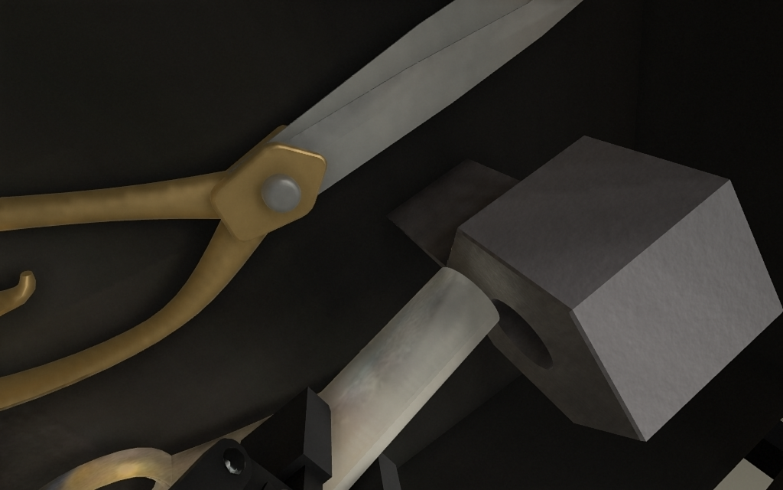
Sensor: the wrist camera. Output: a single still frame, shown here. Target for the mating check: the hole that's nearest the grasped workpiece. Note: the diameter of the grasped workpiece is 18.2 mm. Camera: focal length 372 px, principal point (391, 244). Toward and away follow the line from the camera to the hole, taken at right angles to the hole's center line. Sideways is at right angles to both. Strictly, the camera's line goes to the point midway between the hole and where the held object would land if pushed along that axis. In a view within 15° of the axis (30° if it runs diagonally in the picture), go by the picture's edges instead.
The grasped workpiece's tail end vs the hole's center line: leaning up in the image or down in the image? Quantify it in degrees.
down, 9°

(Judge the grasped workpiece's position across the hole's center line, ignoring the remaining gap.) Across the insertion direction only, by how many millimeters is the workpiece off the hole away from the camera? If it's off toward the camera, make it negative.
-7 mm

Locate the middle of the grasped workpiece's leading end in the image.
(469, 293)

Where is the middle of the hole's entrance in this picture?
(519, 333)

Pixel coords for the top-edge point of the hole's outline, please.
(490, 299)

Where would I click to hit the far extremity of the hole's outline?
(508, 338)

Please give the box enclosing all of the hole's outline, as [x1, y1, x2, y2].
[489, 298, 553, 369]

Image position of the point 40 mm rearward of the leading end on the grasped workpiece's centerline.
(349, 423)

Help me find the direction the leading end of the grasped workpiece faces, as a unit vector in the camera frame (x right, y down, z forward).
[0.70, -0.68, 0.21]

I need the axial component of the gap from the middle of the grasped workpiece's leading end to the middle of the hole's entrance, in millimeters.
5 mm

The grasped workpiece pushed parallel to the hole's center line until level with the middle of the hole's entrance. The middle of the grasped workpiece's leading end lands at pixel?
(485, 281)

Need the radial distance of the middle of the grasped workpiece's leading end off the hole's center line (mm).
16 mm
